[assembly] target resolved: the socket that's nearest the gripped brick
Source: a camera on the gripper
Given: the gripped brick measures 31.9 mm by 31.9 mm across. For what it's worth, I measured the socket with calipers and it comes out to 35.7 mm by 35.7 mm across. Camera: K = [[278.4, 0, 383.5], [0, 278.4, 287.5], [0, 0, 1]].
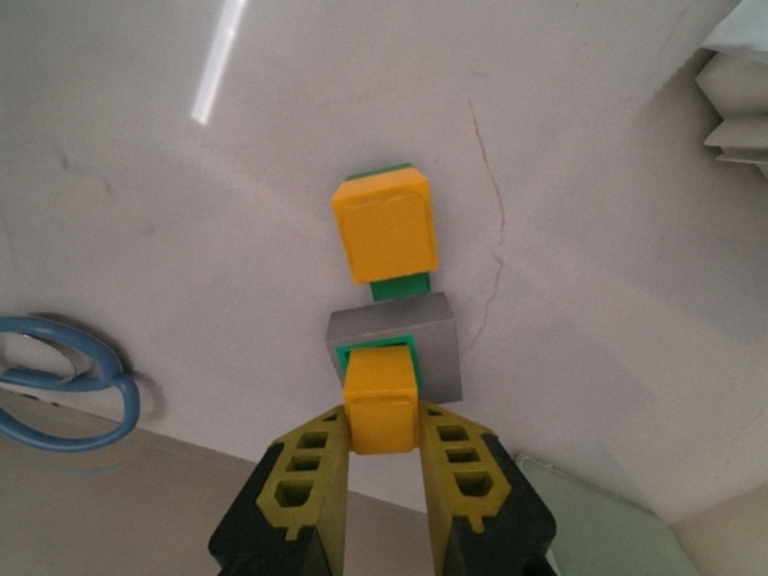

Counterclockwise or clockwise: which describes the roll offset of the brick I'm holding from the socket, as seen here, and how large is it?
Clockwise, 8°.
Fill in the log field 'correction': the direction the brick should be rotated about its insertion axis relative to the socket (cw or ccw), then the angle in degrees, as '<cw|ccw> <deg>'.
ccw 8
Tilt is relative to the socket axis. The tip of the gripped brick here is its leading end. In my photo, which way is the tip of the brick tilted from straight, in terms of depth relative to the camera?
Away from the camera
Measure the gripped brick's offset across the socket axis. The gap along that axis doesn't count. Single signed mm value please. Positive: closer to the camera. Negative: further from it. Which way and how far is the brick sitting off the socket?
1.9
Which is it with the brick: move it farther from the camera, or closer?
Move it farther from the camera, 1.9 mm.
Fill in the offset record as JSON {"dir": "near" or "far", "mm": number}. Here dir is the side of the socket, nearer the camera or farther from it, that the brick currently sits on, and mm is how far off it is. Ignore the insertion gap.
{"dir": "near", "mm": 1.9}
